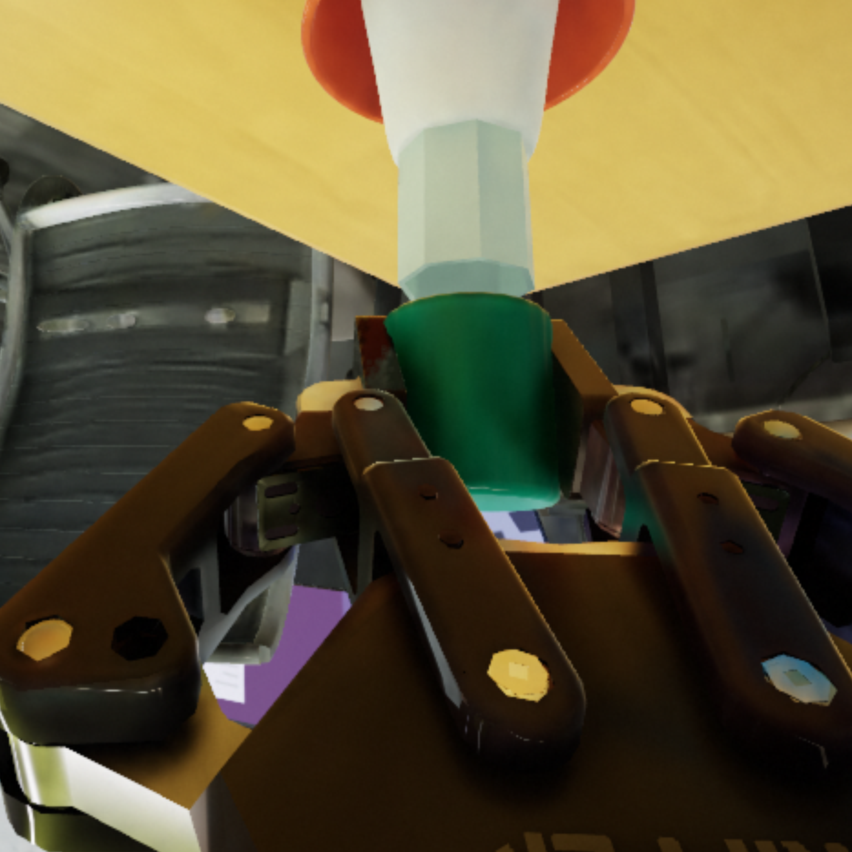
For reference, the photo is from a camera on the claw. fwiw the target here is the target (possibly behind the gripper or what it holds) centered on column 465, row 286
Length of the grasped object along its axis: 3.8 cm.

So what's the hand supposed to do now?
It's lined up and straight, so push it straight on.

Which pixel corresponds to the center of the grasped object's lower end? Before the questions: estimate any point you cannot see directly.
[465, 319]

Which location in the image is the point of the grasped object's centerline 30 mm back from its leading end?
[469, 461]

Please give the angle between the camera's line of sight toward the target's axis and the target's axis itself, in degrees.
67°

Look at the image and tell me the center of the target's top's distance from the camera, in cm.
16.8 cm

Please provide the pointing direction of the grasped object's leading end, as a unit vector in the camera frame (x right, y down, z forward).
[0.05, -0.94, 0.34]

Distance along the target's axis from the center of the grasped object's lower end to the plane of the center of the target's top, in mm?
7 mm

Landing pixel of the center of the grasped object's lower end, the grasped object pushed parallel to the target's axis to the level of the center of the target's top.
[464, 287]
